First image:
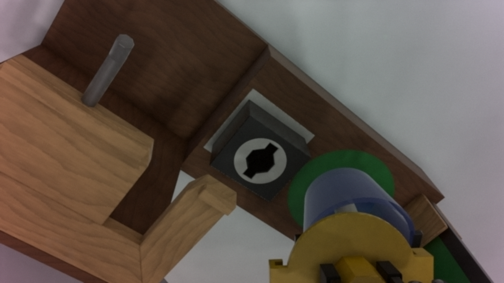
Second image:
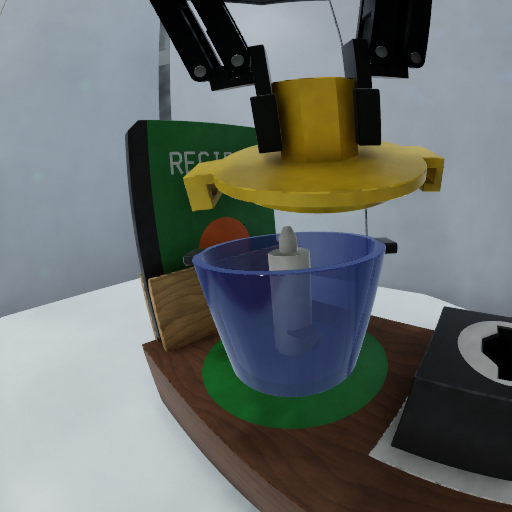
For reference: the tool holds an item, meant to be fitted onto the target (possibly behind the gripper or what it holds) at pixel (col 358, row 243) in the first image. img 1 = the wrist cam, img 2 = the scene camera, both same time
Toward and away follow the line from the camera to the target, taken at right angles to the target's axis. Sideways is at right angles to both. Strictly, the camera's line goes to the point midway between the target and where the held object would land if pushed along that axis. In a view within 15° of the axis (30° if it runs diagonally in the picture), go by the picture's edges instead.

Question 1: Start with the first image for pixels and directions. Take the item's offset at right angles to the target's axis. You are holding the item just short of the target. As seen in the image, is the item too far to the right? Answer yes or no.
No

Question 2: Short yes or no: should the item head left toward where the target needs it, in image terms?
No

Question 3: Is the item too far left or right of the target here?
left

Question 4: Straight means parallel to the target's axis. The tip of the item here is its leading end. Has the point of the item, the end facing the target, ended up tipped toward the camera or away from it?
Away from it

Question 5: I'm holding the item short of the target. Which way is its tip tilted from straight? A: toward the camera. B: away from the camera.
B

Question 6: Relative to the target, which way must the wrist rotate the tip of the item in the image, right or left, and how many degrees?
Right, 8 degrees

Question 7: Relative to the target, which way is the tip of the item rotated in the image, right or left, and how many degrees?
Left, 8 degrees

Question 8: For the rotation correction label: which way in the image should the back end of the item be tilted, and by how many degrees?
Left, 8°
